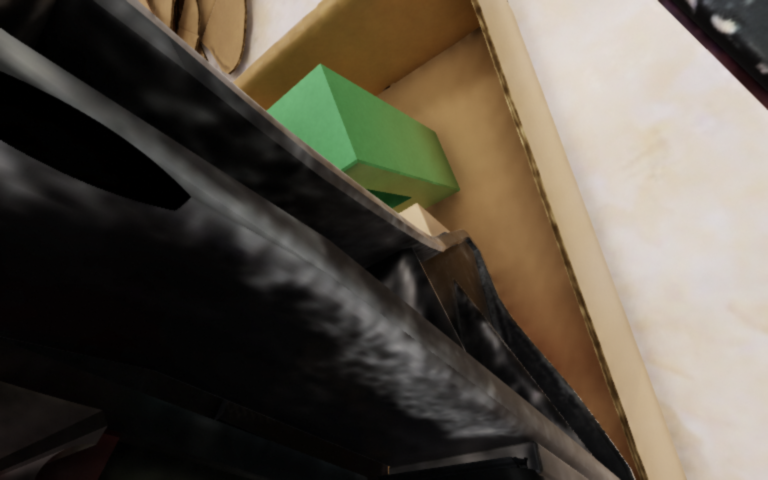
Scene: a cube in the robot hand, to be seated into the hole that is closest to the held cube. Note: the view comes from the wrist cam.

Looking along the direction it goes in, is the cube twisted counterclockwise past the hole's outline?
No.
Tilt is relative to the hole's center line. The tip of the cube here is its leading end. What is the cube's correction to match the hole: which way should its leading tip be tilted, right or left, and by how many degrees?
Left, 2 degrees
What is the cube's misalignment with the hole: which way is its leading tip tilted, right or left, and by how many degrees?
Right, 2 degrees
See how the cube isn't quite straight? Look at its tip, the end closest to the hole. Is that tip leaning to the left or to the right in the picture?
Right
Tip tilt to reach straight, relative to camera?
18° toward the camera.
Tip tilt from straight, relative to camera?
18° away from the camera.
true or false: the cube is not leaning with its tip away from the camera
false
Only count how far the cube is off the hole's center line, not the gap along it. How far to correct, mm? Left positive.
13.3 mm
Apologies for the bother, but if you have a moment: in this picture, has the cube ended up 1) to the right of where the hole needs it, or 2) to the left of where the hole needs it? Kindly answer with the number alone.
1
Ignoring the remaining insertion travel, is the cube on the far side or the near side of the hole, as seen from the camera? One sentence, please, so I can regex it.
It is on the near side.
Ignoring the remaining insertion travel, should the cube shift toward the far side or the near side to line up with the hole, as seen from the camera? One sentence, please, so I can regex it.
It should shift toward the far side.
